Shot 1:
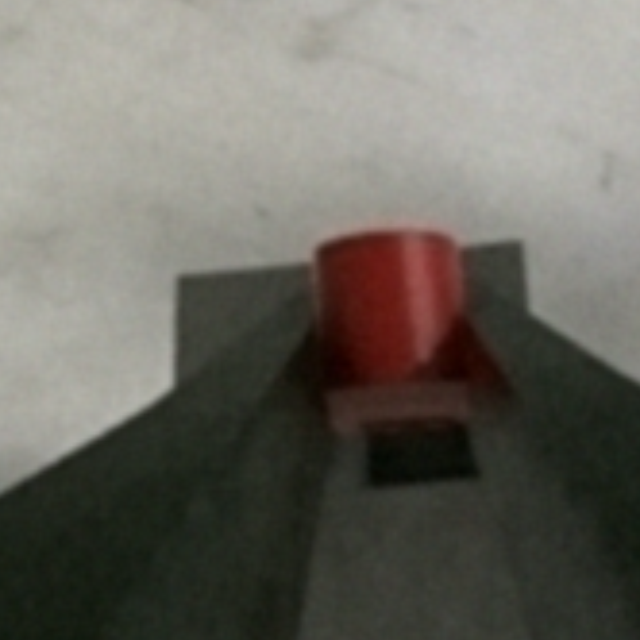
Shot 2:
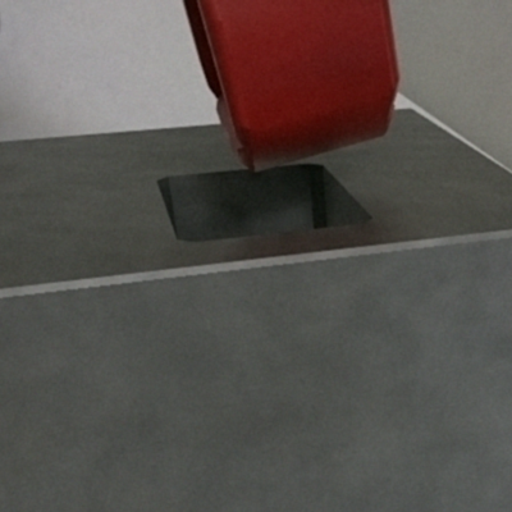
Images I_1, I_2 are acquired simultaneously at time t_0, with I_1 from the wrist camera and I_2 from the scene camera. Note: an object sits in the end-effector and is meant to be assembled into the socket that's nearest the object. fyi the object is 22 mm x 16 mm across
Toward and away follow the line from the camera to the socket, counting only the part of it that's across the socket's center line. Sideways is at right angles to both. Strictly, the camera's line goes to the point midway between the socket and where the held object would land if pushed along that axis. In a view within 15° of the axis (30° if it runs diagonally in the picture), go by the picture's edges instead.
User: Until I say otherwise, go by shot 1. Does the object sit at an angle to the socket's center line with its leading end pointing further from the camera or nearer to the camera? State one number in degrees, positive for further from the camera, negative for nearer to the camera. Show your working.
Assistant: If it were straight, the object would be seen about 19° from end-on
It's seen about 7° from end-on
Its tail end leans 19 - 7 = 12° nearer to the camera, so its leading end points further from the camera
So: 12
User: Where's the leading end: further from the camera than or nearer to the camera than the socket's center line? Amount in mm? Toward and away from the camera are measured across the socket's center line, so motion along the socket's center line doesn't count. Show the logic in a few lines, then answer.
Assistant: Shot 1: leading end at (404, 377), socket at (413, 424)
Shot 2: leading end at (309, 138), socket at (257, 198)
Let g be the gap along the axis, d the offset away from shot 1's camera, and s the offset to the right in shot 1
s ≈ 2.5 mm
In shot 1 it looks 6.7 mm out along the axis: 0.29 g + 0.96 d - 0.02 s = 6.7
In shot 2 it looks 5.5 mm out along the axis: 0.97 g + 0.15 d - 0.22 s = 5.5
Solving: g = 5.4 mm, d = 5.4 mm
So: 5.4 mm further
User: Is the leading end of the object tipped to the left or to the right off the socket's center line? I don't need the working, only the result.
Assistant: Left
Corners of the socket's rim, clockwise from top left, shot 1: (331, 373), (490, 357), (500, 476), (336, 490)
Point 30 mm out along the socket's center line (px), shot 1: (377, 367)
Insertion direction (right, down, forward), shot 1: [0.09, 0.52, 0.85]
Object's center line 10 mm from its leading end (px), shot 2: (286, 36)
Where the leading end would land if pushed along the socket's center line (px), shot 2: (313, 192)
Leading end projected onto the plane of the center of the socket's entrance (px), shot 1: (410, 387)
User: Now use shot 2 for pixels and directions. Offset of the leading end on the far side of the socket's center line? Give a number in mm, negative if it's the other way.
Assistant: 1.2
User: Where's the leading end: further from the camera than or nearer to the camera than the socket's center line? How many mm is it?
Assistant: 1.2 mm further
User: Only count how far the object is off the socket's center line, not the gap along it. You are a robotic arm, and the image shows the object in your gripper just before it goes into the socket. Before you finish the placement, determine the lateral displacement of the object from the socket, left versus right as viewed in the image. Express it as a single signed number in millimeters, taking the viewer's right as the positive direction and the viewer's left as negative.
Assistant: +5.9 mm
